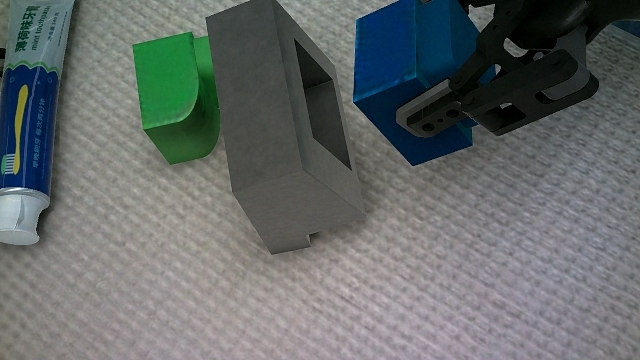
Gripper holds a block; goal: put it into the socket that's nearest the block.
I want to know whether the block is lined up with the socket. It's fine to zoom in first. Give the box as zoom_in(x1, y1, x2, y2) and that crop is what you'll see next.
zoom_in(230, 0, 520, 290)
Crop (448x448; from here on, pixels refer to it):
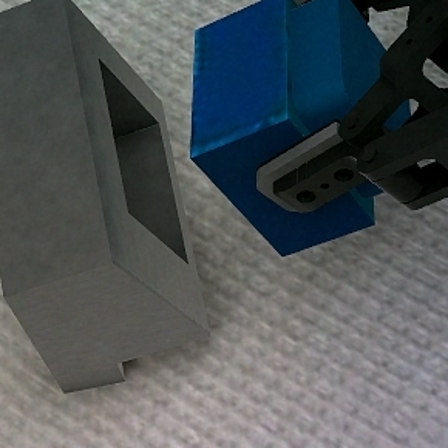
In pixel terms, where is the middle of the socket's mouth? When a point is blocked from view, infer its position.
x=144, y=164
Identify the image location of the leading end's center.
x=238, y=144
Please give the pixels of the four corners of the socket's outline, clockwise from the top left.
x=98, y=57, x=159, y=123, x=188, y=264, x=128, y=212
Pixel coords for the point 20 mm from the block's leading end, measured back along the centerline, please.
x=286, y=125
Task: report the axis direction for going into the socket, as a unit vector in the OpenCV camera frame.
[-0.92, 0.29, 0.28]
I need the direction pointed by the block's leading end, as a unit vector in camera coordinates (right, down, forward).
[-0.83, 0.30, 0.47]
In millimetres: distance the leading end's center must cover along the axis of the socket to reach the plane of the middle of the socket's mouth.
42 mm
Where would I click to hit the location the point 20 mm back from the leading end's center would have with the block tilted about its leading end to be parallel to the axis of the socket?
x=290, y=127
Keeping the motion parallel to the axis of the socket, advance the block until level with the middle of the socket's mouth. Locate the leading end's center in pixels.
x=134, y=179
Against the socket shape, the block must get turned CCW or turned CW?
CCW
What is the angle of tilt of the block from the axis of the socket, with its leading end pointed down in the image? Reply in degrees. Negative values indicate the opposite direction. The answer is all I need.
3
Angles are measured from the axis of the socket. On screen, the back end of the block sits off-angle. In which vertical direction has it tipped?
Up
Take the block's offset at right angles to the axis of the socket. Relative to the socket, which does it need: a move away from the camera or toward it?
away
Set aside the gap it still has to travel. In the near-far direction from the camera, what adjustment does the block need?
Move it farther from the camera.
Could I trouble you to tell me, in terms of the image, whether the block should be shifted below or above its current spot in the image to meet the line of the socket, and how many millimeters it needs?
Above, 4 mm
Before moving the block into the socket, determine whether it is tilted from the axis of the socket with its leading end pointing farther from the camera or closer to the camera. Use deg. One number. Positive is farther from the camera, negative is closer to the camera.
12
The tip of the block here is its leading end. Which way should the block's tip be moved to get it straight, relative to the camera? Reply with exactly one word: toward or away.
toward
